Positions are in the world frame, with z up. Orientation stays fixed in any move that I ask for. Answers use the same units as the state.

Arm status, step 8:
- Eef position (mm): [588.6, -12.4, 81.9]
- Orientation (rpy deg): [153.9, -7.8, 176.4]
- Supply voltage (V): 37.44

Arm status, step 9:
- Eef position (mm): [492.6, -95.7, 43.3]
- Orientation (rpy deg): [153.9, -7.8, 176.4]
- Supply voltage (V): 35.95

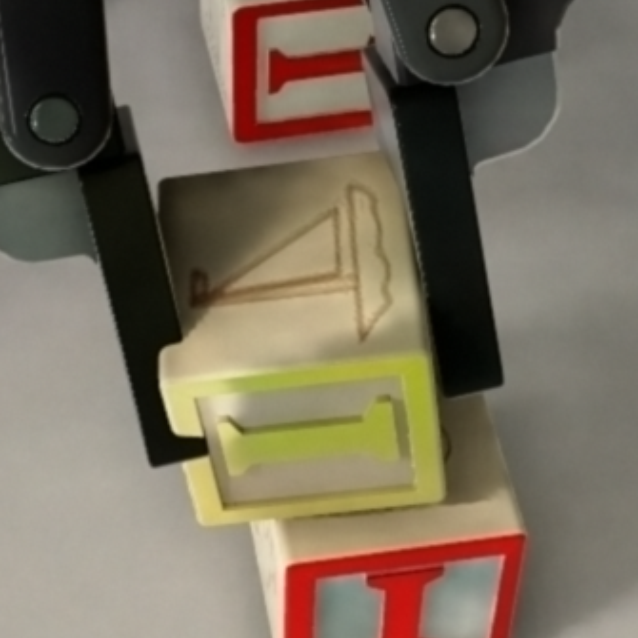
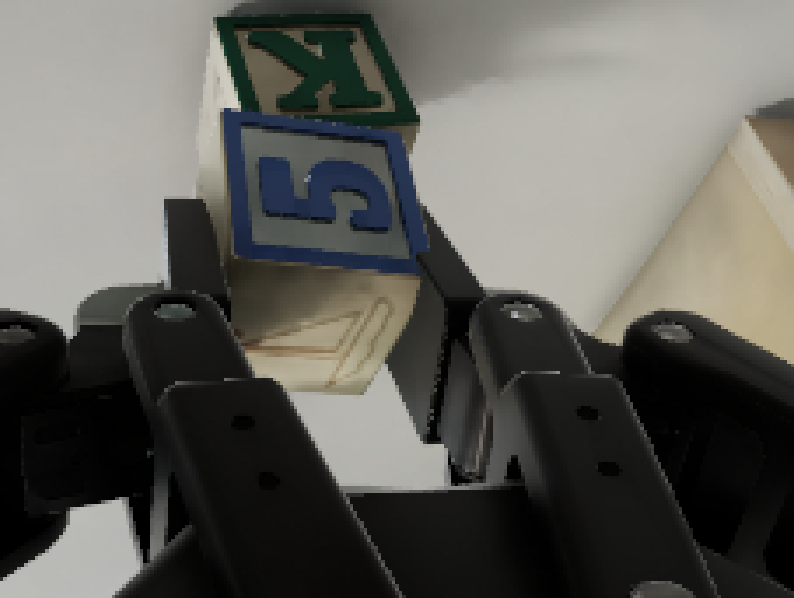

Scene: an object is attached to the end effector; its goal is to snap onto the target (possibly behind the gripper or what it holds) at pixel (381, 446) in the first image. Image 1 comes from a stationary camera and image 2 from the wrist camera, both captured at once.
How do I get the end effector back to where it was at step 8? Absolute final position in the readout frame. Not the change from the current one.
[588.6, -12.4, 81.9]

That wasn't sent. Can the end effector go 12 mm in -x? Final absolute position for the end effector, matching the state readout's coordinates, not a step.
[480.6, -95.7, 43.3]

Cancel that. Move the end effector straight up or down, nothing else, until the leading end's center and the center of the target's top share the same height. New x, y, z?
[492.6, -95.7, 41.0]

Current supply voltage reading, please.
35.95 V
